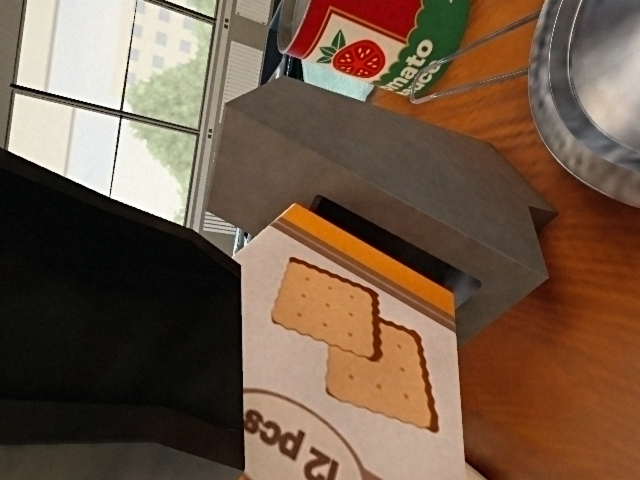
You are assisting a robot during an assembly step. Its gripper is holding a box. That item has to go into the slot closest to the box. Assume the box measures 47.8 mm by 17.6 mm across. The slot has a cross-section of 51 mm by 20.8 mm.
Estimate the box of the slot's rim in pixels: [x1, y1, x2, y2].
[293, 192, 484, 324]
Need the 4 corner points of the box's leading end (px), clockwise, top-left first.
(295, 199), (455, 291), (417, 334), (273, 249)
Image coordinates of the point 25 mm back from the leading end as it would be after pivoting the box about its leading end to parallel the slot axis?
(332, 340)
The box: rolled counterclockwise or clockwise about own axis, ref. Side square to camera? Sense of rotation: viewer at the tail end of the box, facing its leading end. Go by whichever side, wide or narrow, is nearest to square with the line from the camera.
clockwise
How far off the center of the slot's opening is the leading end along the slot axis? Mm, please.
6.5 mm
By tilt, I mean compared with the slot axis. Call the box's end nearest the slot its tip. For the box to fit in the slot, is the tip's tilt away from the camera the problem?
Yes
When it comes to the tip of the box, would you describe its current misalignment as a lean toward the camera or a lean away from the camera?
Away
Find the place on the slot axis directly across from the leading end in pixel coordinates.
(377, 277)
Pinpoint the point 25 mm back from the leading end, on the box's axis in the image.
(335, 325)
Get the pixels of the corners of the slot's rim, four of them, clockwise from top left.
(316, 192), (484, 283), (439, 324), (293, 244)
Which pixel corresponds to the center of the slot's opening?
(381, 262)
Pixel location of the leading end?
(358, 269)
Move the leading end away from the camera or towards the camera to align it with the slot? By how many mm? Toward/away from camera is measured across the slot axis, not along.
away, 0.5 mm
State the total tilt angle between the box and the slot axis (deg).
10 degrees
